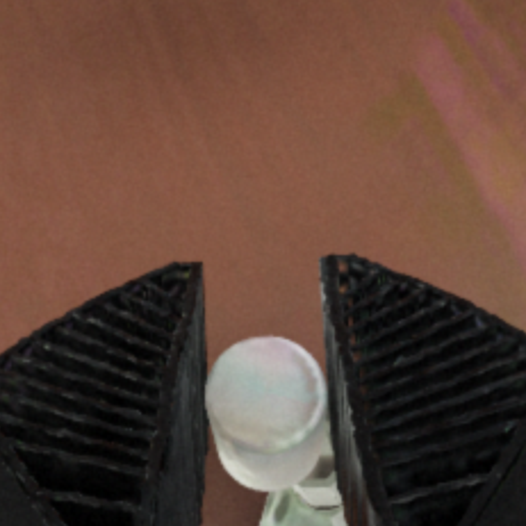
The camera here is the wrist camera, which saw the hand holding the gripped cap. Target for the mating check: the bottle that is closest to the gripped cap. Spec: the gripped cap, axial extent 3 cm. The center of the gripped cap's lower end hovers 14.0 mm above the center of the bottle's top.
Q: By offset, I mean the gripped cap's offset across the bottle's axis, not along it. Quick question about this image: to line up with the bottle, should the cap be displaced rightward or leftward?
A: It should be displaced rightward.
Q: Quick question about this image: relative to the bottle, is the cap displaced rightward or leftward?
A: It's displaced leftward.
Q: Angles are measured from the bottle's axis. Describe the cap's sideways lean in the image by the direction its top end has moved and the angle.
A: Right, 6°
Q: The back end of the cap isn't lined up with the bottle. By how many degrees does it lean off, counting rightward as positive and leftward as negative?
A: +6°
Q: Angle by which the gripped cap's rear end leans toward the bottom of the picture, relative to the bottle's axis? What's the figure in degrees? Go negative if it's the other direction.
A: -2
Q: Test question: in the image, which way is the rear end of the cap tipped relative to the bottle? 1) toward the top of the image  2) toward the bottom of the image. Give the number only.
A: 1
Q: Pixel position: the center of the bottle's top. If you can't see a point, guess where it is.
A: (314, 454)
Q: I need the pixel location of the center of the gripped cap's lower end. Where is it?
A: (269, 440)
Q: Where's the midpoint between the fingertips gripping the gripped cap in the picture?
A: (264, 340)
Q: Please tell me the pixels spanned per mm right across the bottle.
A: 6.0
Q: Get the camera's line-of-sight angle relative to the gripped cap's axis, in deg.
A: 12
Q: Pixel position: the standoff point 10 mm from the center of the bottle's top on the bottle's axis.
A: (310, 443)
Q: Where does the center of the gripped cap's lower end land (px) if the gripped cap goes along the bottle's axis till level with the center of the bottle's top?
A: (278, 455)
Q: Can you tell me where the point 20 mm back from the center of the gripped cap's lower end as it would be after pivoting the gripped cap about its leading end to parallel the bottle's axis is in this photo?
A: (252, 414)
